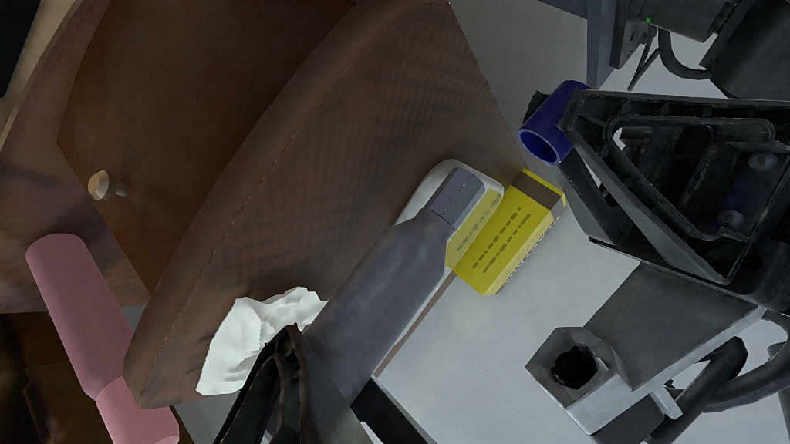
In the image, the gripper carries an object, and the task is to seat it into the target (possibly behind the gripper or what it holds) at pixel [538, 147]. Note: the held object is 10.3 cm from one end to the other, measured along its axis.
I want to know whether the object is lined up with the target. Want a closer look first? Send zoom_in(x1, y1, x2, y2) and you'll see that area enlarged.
zoom_in(370, 50, 650, 330)
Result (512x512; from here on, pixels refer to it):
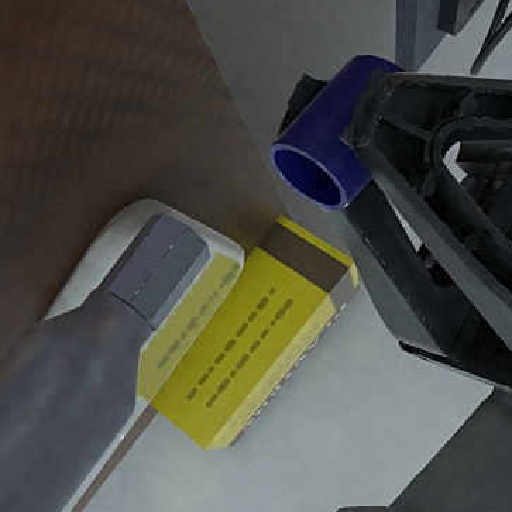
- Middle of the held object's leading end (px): [180, 235]
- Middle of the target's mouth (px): [307, 177]
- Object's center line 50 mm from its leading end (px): [23, 447]
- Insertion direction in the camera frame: [0.68, -0.74, 0.00]
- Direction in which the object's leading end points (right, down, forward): [0.60, -0.79, 0.14]
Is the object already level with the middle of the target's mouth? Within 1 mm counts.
No
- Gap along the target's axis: 24 mm
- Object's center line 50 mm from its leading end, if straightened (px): [4, 427]
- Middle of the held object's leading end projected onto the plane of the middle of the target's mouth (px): [263, 146]
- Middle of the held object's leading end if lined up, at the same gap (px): [222, 269]
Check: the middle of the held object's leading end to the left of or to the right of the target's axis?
Left
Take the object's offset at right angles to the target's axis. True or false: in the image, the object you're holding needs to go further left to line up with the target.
False
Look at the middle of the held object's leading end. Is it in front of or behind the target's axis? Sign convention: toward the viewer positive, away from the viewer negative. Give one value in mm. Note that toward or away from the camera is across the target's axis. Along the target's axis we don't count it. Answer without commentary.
-2
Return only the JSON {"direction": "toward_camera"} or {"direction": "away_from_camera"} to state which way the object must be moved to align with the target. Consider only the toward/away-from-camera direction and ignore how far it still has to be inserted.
{"direction": "toward_camera"}
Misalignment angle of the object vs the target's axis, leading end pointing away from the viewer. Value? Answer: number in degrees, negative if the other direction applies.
7.1
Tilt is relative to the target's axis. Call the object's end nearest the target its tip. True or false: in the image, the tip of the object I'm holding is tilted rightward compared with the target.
False
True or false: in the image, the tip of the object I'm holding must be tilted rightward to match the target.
True
